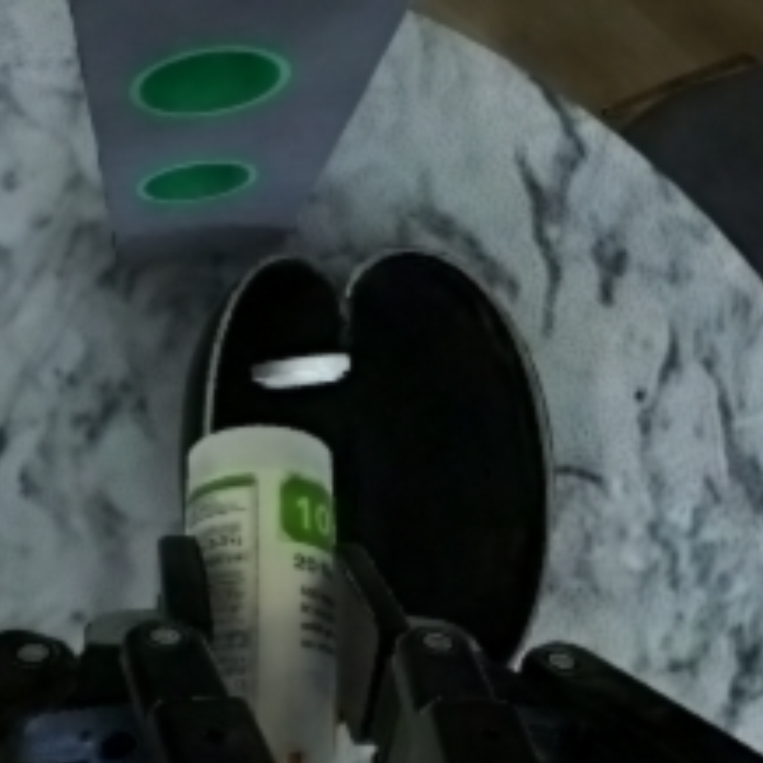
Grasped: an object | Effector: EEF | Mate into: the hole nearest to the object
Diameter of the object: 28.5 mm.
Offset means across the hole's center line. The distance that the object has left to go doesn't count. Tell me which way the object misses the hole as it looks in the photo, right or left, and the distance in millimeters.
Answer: Left, 2.5 millimeters
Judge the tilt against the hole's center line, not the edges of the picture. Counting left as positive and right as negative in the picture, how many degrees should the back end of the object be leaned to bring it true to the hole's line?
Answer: -6°
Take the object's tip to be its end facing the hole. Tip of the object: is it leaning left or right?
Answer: Right.
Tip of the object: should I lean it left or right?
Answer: Left.
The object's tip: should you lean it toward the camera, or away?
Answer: toward
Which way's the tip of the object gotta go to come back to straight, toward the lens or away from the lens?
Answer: Toward
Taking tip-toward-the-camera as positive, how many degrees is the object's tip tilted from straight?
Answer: -26 degrees
